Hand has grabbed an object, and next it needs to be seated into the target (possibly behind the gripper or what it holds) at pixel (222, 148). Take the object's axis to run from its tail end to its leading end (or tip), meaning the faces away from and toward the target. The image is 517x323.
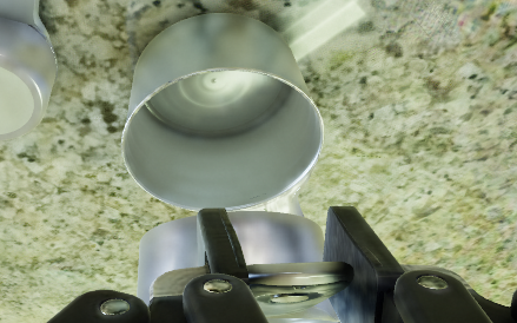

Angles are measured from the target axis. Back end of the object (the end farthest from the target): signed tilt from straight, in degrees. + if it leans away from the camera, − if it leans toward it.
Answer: 23°

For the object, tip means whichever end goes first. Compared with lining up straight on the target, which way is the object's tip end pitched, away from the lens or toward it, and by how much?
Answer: Toward the lens, 23°

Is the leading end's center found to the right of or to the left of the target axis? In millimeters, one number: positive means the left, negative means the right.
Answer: 1.1

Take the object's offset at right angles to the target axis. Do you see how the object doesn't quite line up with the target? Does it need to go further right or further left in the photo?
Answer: It needs to go further right.

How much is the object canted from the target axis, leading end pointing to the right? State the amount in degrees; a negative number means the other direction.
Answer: 2

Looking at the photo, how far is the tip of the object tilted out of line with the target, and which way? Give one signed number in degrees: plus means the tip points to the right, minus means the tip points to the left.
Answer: 2°

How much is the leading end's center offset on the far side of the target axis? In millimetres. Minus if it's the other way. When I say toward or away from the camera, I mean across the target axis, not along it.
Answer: -9.0

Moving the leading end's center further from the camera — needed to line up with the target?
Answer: Yes

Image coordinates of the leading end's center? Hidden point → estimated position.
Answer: [229, 234]

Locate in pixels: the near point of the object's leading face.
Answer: [225, 210]

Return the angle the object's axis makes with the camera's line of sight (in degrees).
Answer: 76°

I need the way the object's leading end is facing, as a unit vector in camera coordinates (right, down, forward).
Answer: [-0.04, -0.93, 0.35]

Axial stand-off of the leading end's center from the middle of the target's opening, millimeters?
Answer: 53.0 mm

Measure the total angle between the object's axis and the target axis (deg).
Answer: 23°
